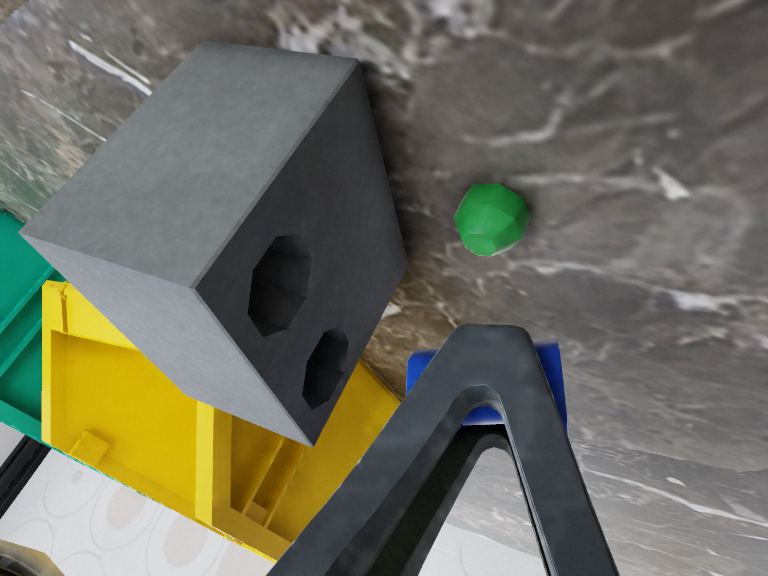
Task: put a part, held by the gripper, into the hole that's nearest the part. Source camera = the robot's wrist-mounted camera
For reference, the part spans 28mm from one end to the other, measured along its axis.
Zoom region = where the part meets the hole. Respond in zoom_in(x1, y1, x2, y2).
zoom_in(190, 166, 600, 576)
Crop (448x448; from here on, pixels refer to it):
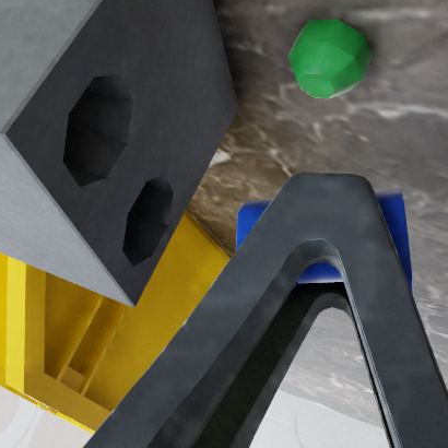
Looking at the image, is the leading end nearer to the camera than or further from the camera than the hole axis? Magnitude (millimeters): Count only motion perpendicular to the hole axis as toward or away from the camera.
Nearer, 5.3 mm
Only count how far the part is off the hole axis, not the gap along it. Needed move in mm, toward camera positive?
-5.3 mm
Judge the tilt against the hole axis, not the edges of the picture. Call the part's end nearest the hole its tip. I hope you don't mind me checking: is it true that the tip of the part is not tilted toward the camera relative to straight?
No
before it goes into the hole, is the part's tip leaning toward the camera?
yes
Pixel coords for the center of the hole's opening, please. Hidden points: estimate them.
[149, 220]
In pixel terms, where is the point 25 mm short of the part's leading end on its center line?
[389, 243]
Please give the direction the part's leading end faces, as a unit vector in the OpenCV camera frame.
[-0.96, 0.10, 0.25]
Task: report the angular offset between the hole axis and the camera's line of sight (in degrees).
65 deg
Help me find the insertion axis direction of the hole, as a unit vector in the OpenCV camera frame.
[-0.89, -0.25, 0.38]
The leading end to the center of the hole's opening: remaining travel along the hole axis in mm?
23.0 mm
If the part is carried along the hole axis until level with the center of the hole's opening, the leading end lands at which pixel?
[139, 214]
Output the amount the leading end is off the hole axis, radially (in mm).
5.3 mm
